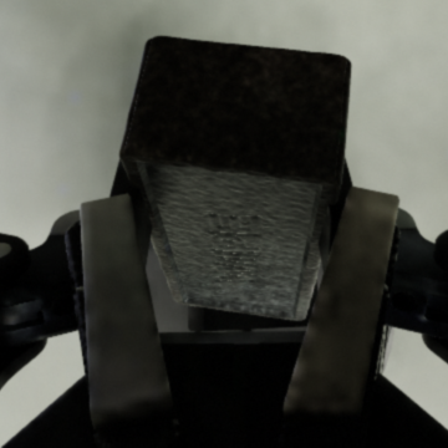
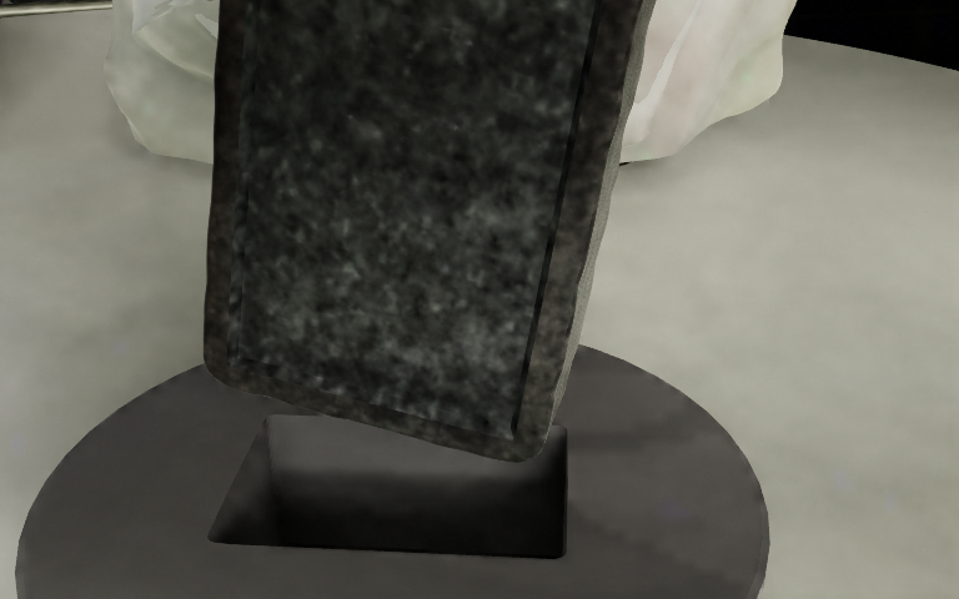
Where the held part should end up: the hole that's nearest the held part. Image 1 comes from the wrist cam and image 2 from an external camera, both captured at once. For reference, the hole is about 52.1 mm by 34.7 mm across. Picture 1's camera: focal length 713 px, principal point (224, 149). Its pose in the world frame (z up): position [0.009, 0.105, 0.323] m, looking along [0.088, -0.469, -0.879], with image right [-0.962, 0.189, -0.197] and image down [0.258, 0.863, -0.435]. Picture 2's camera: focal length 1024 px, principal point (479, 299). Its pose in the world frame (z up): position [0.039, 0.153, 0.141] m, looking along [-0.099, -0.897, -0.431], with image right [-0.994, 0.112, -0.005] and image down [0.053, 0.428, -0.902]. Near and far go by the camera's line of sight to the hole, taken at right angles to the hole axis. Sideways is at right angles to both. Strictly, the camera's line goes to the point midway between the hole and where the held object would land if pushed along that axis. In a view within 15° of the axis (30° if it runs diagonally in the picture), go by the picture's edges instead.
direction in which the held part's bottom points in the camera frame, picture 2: [-0.15, 0.89, 0.43]
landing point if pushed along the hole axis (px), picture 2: (403, 479)
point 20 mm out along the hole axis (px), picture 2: (395, 367)
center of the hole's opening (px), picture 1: (252, 285)
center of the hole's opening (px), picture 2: (400, 479)
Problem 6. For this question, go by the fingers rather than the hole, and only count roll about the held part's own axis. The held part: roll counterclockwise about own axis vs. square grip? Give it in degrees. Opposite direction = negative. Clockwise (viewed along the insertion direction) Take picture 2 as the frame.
-9
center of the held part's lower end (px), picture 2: (398, 376)
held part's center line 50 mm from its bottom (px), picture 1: (243, 224)
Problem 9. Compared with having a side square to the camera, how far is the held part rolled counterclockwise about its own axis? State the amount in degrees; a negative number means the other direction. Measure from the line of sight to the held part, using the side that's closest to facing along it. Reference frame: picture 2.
-13
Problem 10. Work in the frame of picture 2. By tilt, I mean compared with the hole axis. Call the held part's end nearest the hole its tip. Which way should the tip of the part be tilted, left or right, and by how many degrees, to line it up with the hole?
Right, 9 degrees
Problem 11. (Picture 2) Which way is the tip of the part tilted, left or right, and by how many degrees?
Left, 9 degrees
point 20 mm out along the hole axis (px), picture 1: (243, 271)
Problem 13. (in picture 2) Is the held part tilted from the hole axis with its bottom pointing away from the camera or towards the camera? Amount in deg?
away, 1°
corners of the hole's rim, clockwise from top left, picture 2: (266, 414), (567, 425), (567, 560), (202, 542)
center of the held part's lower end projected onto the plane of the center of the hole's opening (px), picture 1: (253, 285)
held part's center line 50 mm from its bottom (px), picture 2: (445, 40)
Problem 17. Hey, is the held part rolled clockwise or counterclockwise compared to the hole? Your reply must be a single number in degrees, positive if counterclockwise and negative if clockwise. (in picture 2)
-9
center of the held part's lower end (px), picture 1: (245, 272)
